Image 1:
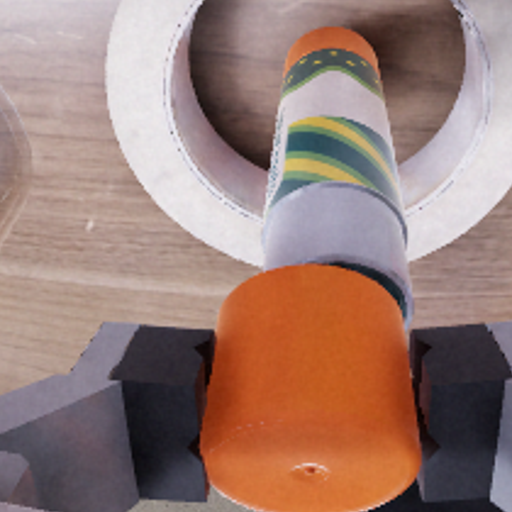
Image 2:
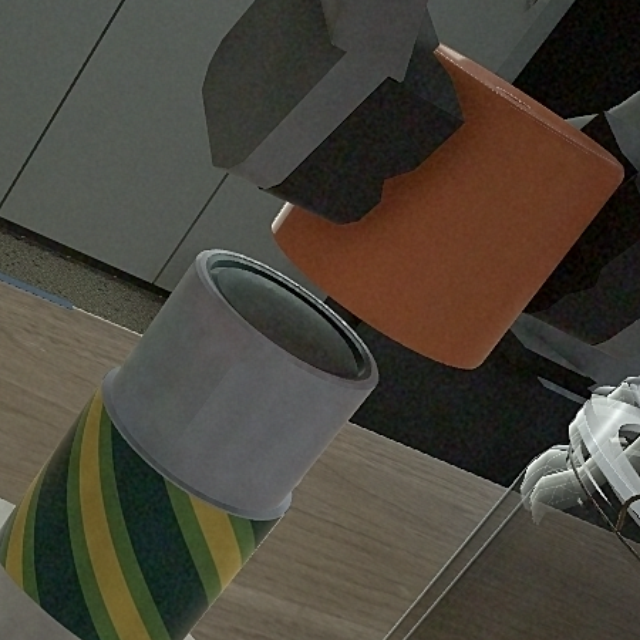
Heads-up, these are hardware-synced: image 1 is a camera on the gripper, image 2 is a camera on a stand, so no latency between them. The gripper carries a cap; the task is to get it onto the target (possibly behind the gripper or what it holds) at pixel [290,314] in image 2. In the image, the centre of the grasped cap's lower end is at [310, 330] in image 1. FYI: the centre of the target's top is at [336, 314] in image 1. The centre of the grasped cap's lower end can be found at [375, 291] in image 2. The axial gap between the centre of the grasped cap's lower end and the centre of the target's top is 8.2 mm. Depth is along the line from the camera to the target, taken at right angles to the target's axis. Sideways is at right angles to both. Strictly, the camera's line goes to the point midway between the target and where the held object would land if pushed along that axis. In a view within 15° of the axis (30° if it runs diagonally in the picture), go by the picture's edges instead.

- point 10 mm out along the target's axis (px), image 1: [337, 361]
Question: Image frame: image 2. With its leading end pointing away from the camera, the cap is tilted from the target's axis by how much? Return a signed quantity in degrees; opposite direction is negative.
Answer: -1
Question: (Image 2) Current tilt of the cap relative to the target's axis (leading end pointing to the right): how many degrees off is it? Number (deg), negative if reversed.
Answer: 2
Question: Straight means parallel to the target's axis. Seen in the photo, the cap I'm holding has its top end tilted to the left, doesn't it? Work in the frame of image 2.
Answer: Yes
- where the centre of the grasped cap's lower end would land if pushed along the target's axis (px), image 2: [330, 349]
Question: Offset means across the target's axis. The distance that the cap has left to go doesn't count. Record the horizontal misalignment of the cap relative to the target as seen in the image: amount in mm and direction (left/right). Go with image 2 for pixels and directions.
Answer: 5.9 mm right
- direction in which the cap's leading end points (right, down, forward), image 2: [-0.50, 0.78, 0.38]
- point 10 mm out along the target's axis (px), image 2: [343, 243]
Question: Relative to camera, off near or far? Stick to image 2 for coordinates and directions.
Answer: Near
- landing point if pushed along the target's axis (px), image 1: [311, 293]
